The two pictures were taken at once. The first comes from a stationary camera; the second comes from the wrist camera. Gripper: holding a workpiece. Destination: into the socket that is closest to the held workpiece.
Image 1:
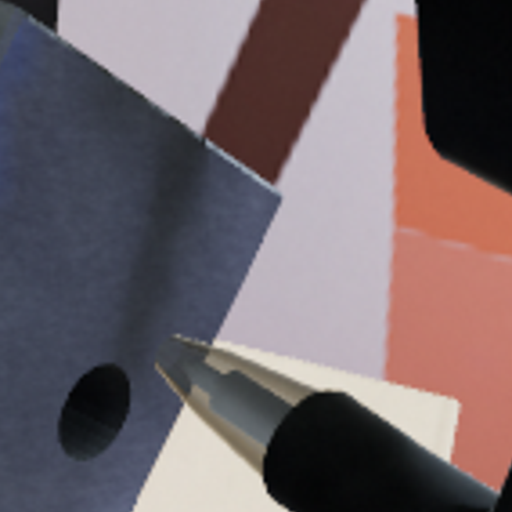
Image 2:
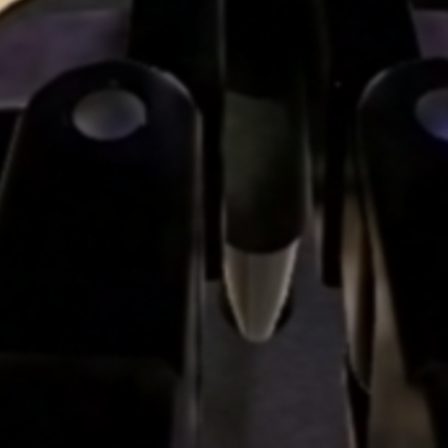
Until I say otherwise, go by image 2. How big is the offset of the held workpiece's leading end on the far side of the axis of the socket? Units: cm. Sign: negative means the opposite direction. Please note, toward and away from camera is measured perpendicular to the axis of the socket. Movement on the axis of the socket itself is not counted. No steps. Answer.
-0.84
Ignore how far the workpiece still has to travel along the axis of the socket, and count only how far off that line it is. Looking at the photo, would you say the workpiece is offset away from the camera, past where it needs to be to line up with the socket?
No
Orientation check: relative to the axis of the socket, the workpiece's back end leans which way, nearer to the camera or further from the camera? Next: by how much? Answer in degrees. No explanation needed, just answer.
8 degrees further
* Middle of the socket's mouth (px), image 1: (95, 412)
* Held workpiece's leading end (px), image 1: (168, 352)
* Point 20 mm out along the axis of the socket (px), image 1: (254, 491)
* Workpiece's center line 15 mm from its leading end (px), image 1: (287, 431)
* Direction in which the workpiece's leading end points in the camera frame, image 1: [-0.69, -0.49, 0.54]
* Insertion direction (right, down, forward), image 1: [-0.72, -0.37, 0.59]
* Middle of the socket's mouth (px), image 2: (256, 298)
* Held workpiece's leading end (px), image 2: (256, 328)
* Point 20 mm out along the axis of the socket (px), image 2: (258, 192)
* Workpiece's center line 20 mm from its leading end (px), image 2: (258, 196)
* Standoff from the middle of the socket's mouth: 0.70 cm
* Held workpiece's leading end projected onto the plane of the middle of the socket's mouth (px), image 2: (256, 364)
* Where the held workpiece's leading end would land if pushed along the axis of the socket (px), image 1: (113, 327)
